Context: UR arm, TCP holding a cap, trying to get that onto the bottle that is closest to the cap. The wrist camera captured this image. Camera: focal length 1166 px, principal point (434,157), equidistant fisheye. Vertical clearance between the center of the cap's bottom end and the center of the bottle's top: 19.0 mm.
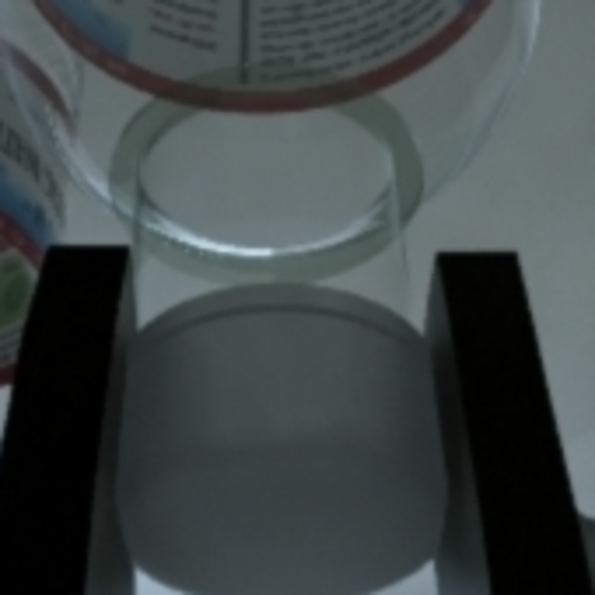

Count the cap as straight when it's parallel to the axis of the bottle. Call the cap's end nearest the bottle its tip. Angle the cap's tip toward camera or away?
toward

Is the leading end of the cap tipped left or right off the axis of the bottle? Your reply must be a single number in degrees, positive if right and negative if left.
1

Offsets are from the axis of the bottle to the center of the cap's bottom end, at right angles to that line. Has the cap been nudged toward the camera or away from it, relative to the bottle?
Away from it

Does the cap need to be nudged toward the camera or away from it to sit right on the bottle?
Toward it

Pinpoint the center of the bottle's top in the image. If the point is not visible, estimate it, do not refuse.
(266,192)

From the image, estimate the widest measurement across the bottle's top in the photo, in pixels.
314 px

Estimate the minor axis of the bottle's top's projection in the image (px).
216 px

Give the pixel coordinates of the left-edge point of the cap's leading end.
(116,395)

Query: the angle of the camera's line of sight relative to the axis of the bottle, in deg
47 degrees

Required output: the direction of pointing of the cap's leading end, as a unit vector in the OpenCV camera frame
[-0.11, -0.65, 0.75]

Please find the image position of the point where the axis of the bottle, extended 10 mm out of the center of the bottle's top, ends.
(269,276)

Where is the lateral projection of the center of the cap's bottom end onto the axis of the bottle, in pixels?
(272,360)

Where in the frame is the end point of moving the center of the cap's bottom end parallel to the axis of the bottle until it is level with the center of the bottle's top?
(271,228)

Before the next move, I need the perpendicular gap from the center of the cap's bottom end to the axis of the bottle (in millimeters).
5.2 mm
